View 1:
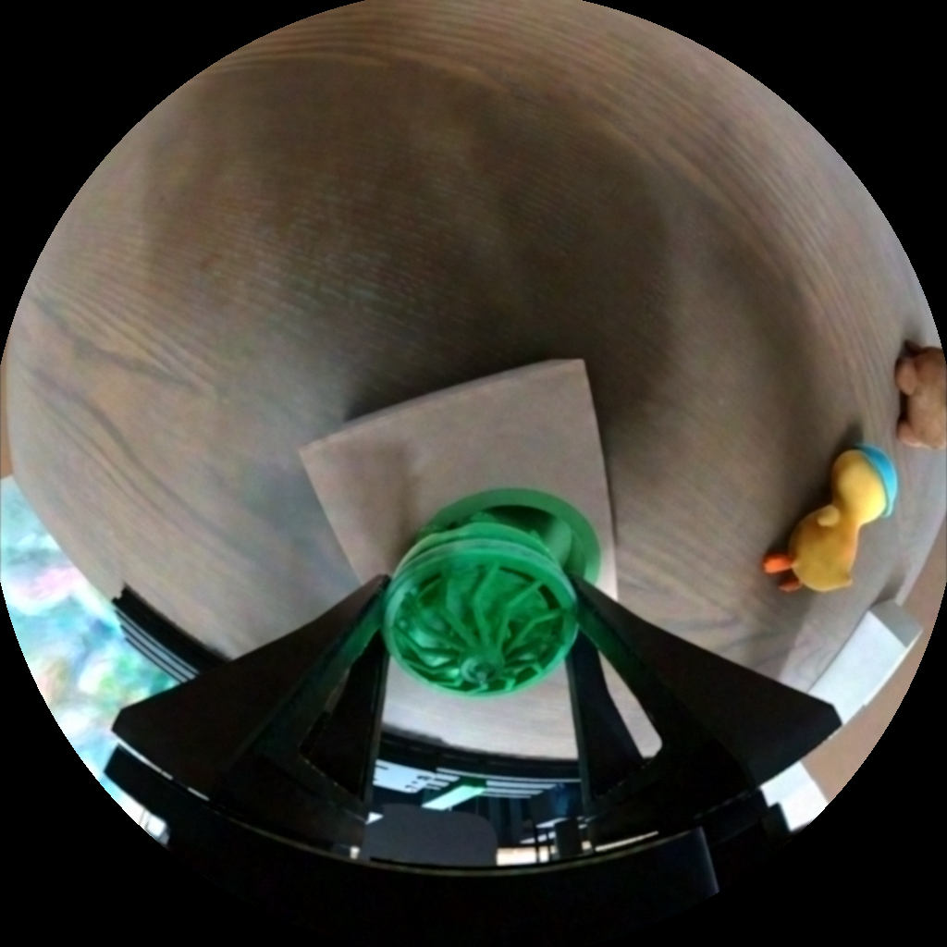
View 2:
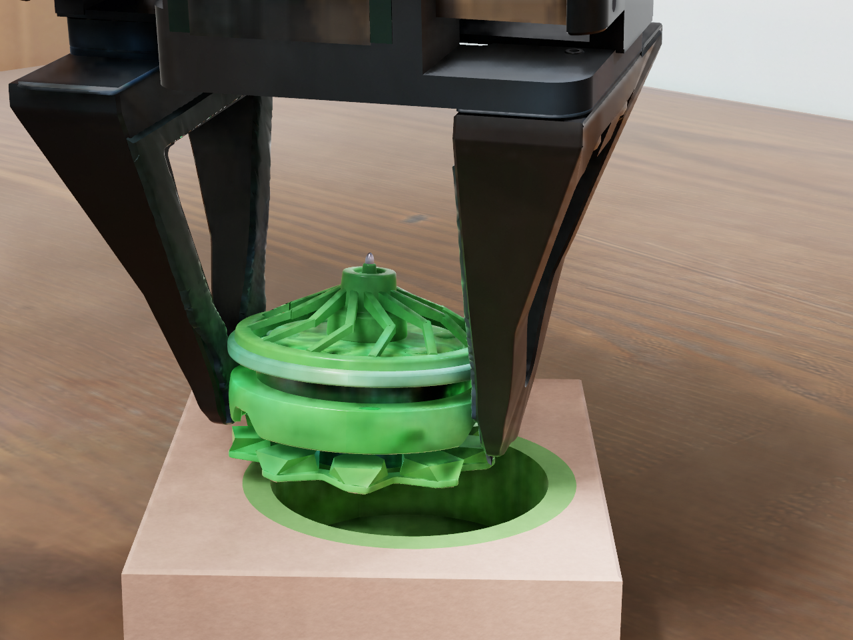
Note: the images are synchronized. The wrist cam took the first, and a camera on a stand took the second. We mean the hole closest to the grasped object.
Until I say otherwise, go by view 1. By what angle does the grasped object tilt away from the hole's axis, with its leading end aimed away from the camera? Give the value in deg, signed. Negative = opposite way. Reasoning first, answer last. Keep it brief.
If it were straight, the grasped object would be seen about 39° from end-on
It's seen about 33° from end-on
Its back end leans 39 - 33 = 6° toward the camera, so its leading end points away from the camera
Final answer: 6
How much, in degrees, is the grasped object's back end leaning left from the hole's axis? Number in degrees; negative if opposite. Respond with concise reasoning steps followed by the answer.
Leading end at (477, 587)
30 mm back along its center line: (480, 654)
If it were straight, that would be at (480, 663)
The difference has a component of 1.5 px right
At about 4.28 px/mm, that's 1.5 / 4.28 = 0.4 mm
Its back end leans asin(0.4 / 30) = 1° that way, so its leading end points left
Final answer: -1
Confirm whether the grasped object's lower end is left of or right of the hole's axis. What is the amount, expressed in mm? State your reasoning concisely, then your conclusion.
Leading end at (477, 587), hole at (506, 578)
Gap along the axis ≈ 3.7 mm
Pushed straight in, it lands at (477, 580)
Its miss has a component of 29.0 px left
Scale that way ≈ 3.16 px/mm
Offset = 29.0 / 3.16 = 9.2 mm
Final answer: left, 9.2 mm
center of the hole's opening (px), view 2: (409, 478)
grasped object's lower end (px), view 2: (362, 455)
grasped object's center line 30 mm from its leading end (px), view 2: (367, 298)
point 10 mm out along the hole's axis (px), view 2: (409, 428)
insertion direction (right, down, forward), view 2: [-0.01, 0.95, 0.30]
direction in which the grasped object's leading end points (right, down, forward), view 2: [-0.04, 0.98, 0.21]
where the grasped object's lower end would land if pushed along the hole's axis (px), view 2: (362, 473)
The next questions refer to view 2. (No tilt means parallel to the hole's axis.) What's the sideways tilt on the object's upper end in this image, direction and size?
Right, 2°
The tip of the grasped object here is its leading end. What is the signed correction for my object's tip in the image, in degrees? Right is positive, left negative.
2°
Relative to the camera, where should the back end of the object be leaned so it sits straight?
Toward the camera
